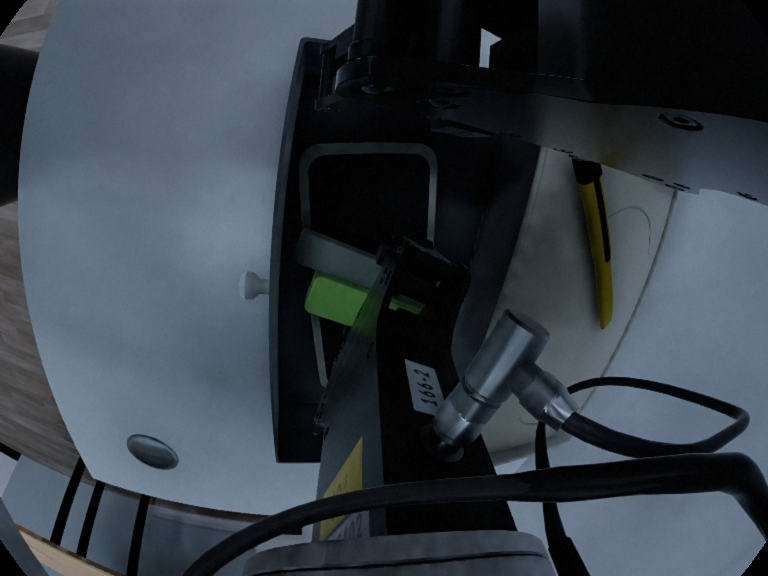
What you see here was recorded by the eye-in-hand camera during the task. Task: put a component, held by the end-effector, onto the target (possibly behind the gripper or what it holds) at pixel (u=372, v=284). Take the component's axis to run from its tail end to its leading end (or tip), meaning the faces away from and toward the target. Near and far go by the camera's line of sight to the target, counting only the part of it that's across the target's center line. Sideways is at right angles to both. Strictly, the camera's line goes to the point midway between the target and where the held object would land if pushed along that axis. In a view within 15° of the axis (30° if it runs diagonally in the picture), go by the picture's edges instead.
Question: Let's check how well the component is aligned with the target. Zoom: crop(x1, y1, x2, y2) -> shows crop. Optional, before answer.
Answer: crop(160, 60, 630, 530)
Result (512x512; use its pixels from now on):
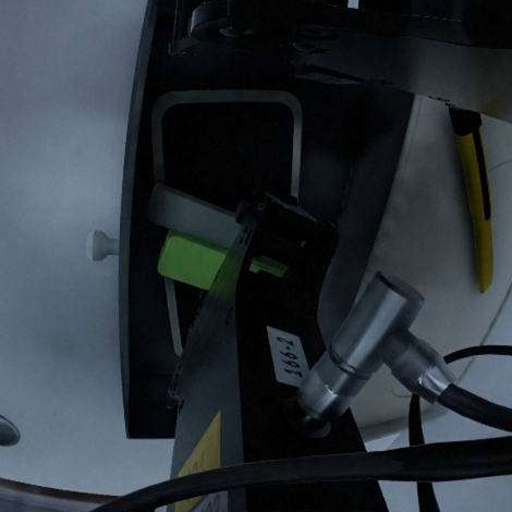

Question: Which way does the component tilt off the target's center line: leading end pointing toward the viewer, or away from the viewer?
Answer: Away

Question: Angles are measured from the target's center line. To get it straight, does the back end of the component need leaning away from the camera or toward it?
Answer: Away from the camera

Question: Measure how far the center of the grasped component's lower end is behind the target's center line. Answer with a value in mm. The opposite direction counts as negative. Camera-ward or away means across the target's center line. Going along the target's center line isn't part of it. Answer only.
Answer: 0.8

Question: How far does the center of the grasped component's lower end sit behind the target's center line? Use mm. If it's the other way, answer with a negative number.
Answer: 0.8

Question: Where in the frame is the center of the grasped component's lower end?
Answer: [235, 251]

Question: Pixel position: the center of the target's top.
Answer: [231, 244]

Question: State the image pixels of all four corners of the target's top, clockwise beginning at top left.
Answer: [149, 92], [304, 91], [286, 346], [176, 363]

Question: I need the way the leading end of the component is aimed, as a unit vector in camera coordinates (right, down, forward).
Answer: [-0.15, -0.40, 0.90]

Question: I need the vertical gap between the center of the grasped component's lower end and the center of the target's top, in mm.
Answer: 7.4

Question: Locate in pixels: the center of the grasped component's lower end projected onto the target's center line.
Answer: [234, 250]

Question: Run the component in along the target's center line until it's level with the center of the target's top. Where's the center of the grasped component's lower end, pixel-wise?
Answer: [232, 245]
